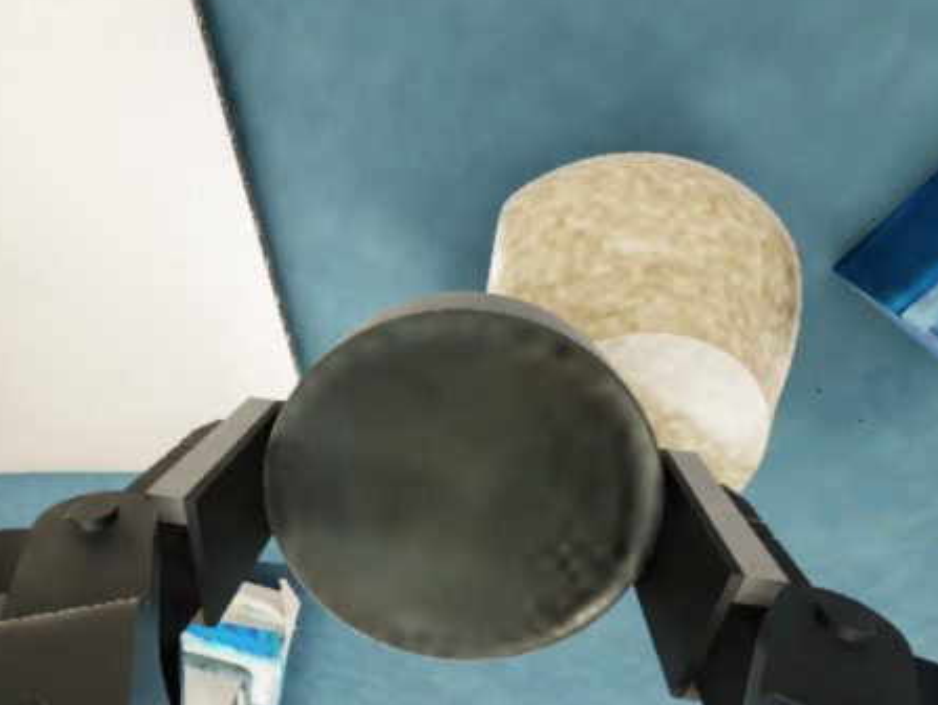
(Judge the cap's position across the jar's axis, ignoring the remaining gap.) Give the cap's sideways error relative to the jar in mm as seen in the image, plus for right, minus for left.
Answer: -33.2 mm
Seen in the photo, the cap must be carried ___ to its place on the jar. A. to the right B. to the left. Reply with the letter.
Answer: A
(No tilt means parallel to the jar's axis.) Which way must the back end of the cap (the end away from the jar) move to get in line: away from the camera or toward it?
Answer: Away from the camera
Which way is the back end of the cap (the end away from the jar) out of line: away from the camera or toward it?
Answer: Toward it
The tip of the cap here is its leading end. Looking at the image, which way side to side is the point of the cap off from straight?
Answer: Left
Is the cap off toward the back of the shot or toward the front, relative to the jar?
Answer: Toward the front
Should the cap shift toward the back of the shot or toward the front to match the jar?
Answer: Toward the back
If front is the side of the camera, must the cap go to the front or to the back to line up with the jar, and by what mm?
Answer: To the back, 11.2 mm.
